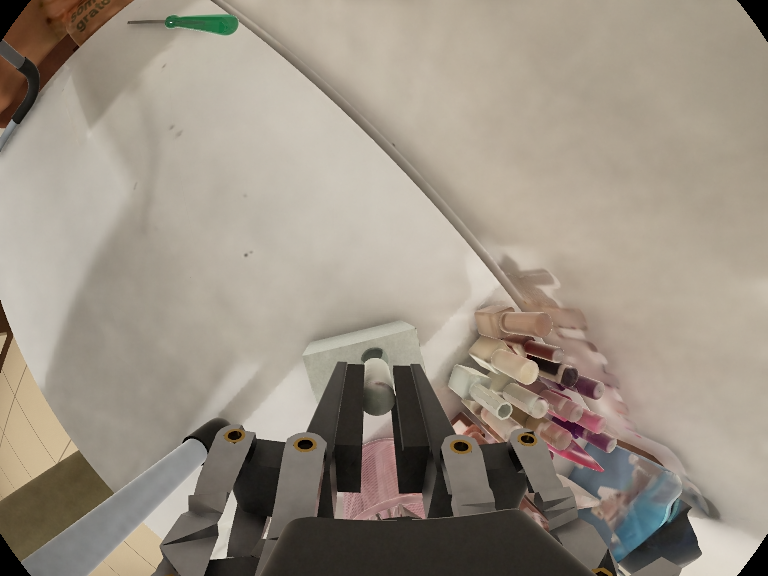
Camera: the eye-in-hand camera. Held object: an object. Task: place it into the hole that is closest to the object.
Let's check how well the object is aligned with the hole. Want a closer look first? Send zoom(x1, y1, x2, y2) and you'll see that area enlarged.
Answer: zoom(330, 320, 430, 420)
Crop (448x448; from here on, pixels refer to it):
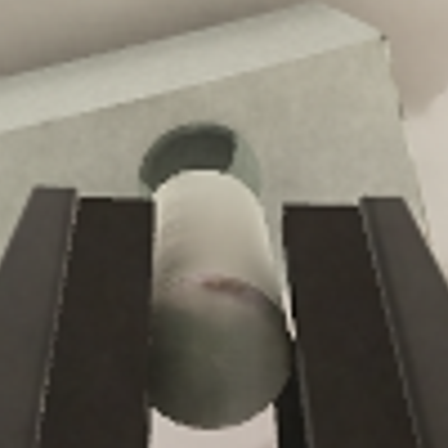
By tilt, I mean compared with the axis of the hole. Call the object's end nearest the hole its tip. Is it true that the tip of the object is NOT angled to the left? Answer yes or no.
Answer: yes
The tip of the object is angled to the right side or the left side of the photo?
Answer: It is angled to the right side.
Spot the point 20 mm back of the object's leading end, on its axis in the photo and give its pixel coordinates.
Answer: [209, 271]
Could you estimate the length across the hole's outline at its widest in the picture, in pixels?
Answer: 125
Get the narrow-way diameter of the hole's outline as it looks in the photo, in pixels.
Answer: 119
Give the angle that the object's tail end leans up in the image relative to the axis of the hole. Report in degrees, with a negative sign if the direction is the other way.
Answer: 0
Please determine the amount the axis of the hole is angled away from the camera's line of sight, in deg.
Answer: 14
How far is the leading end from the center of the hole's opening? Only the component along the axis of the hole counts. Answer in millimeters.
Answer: Can't tell exactly when looking along the axis: about 20 to 40 mm. A side view would help.
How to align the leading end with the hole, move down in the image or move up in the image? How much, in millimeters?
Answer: 0 mm
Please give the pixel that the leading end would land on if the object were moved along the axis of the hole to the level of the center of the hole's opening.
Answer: [184, 184]
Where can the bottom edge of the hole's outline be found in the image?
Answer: [200, 243]
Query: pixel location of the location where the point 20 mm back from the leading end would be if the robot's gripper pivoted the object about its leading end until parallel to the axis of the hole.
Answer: [223, 271]
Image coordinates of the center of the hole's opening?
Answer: [200, 182]
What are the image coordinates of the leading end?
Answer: [203, 226]
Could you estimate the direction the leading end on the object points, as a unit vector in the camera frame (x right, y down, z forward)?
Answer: [-0.06, 0.02, 1.00]
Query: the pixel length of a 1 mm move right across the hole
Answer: 7.2
